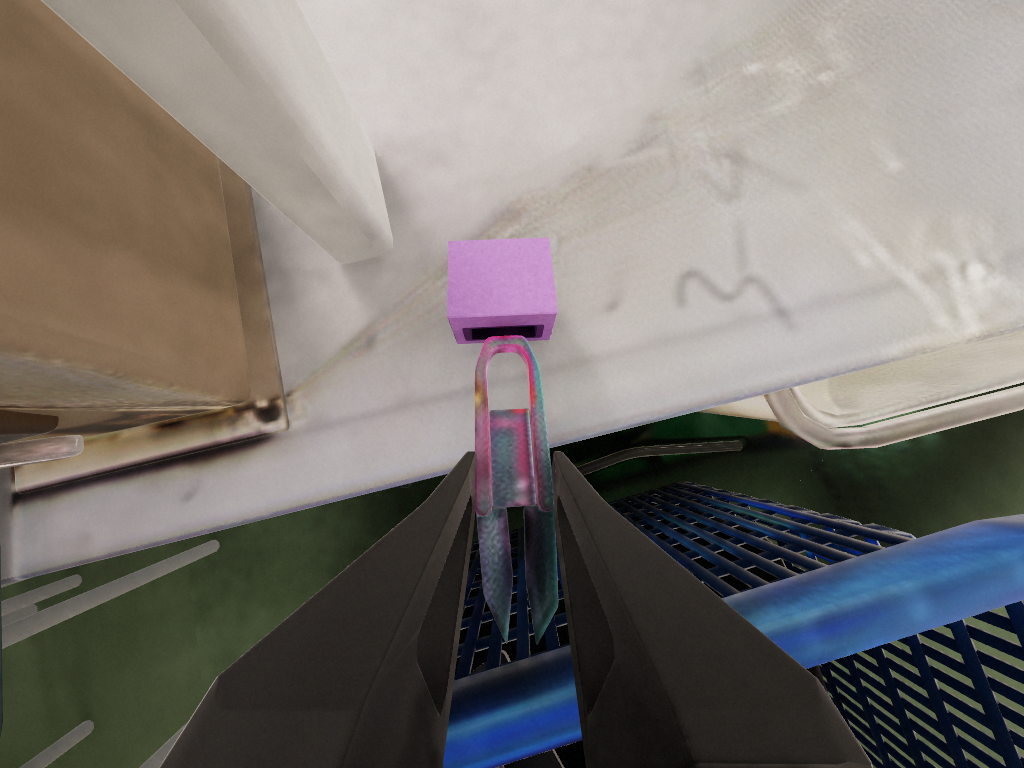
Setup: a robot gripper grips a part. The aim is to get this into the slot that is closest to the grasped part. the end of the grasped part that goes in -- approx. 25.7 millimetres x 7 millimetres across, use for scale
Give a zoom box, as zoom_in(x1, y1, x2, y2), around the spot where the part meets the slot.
zoom_in(350, 290, 700, 640)
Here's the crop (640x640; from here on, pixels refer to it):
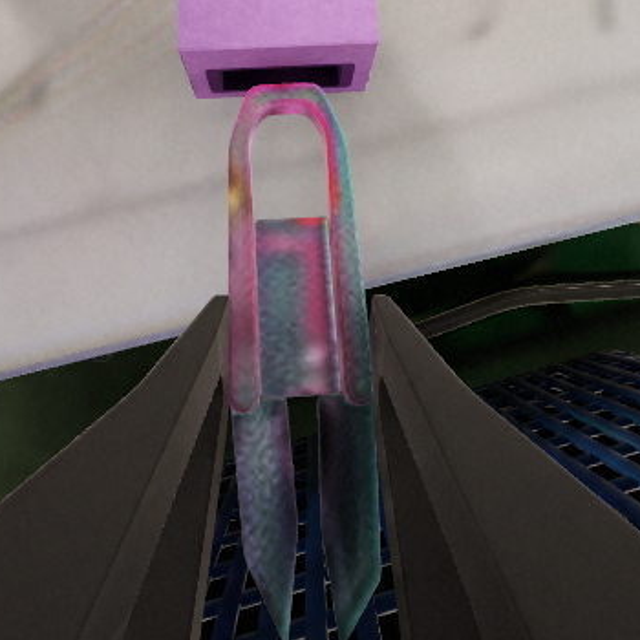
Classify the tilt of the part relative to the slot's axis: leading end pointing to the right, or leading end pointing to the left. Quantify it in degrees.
Left, 0.3°
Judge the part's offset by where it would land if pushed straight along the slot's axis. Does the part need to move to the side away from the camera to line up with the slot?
Yes
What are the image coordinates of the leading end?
(284, 89)
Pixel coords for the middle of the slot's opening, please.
(280, 78)
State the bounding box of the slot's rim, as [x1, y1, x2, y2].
[218, 65, 342, 90]
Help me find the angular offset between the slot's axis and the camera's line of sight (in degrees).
61.8°
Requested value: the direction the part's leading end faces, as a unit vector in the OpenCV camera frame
[-0.06, -0.94, 0.32]
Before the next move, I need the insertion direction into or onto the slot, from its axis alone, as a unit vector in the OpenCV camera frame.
[-0.05, -0.95, 0.32]
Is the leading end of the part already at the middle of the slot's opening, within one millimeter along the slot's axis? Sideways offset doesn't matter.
No
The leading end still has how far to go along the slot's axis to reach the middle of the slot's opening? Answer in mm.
4 mm
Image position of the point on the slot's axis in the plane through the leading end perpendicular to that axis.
(281, 93)
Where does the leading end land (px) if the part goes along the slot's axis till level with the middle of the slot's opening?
(283, 75)
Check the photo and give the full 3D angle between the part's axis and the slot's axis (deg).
0.5°
